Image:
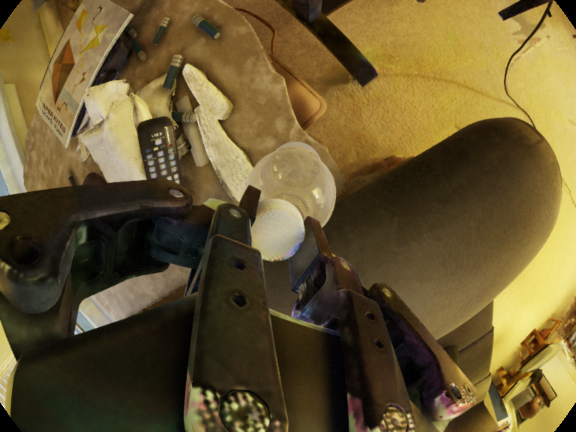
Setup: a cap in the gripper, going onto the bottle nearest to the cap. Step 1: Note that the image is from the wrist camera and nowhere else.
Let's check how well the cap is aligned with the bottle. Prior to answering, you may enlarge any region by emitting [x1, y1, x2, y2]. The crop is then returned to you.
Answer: [210, 160, 330, 280]
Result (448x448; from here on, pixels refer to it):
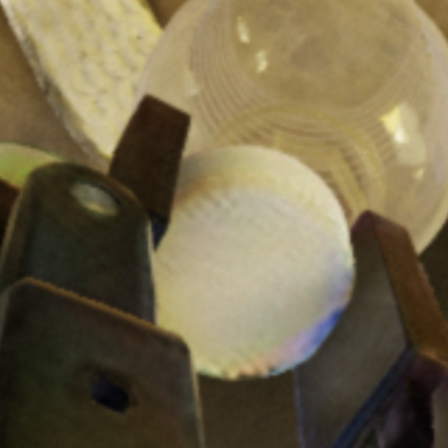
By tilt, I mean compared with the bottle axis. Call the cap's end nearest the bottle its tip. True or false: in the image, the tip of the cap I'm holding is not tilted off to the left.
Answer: False
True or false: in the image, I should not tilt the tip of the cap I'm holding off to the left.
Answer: True
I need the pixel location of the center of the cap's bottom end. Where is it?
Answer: (238, 249)
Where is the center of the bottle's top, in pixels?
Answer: (282, 224)
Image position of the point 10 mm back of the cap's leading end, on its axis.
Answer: (238, 283)
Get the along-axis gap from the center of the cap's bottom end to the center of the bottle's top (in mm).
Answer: 9.7 mm
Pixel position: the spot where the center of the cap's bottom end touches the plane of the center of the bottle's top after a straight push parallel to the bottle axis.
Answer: (246, 221)
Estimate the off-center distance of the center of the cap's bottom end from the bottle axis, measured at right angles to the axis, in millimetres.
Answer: 5.2 mm
